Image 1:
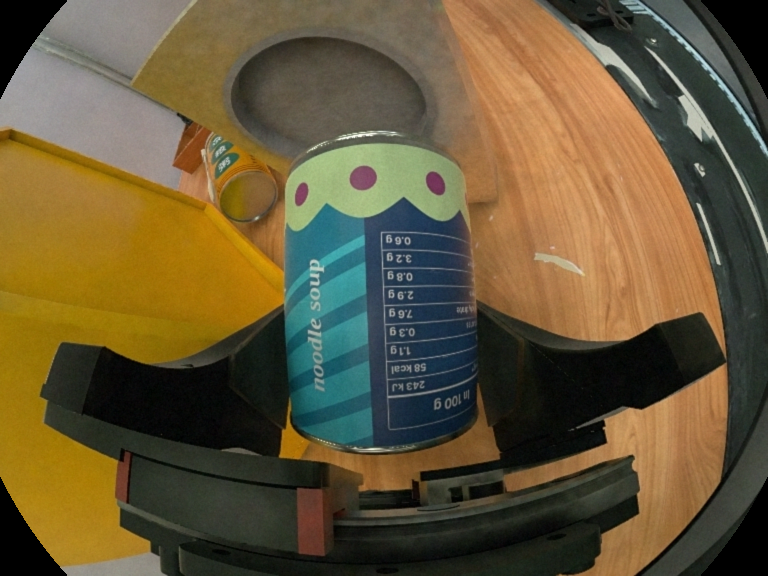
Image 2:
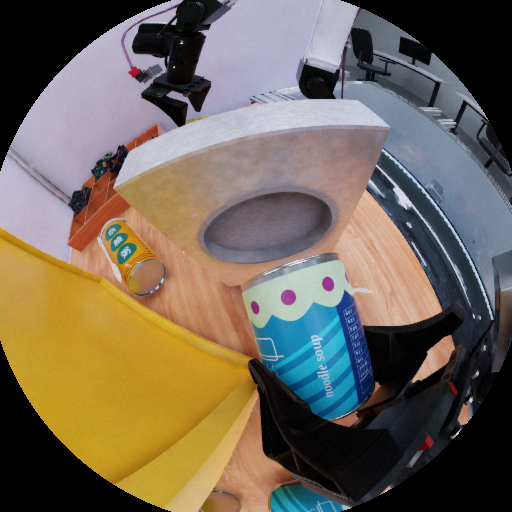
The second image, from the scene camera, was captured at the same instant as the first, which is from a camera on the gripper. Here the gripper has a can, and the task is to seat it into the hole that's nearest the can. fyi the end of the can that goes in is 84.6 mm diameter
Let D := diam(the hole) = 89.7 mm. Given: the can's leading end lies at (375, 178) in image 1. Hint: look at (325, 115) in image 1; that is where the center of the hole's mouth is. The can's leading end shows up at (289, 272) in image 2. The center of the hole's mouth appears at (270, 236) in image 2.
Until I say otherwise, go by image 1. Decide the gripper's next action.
Swing the can's tail end 8 degrees to the left and 3 degrees nearer to the camera, pivoting on its leading end. Move the can 28.0 mm to the left and 19.3 mm nearer to the camera. Then guide it straight in.
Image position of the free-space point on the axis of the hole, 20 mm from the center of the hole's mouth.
(317, 150)
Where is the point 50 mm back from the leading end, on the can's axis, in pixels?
(378, 280)
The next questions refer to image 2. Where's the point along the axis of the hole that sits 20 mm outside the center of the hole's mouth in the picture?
(276, 263)
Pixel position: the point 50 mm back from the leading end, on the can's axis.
(307, 330)
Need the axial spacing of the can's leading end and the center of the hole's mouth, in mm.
18.8 mm
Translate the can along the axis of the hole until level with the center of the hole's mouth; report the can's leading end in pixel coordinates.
(284, 251)
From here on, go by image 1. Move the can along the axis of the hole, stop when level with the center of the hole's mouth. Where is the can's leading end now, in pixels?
(378, 147)
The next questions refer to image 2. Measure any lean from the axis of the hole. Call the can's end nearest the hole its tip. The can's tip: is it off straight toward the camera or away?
Toward, by 7°.
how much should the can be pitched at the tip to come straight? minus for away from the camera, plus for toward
-7°
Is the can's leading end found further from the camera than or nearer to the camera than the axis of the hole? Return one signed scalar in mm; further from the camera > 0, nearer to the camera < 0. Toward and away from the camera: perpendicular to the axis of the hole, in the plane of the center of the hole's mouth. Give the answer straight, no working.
33.1
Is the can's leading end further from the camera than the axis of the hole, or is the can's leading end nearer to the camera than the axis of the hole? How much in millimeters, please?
further, 33.1 mm
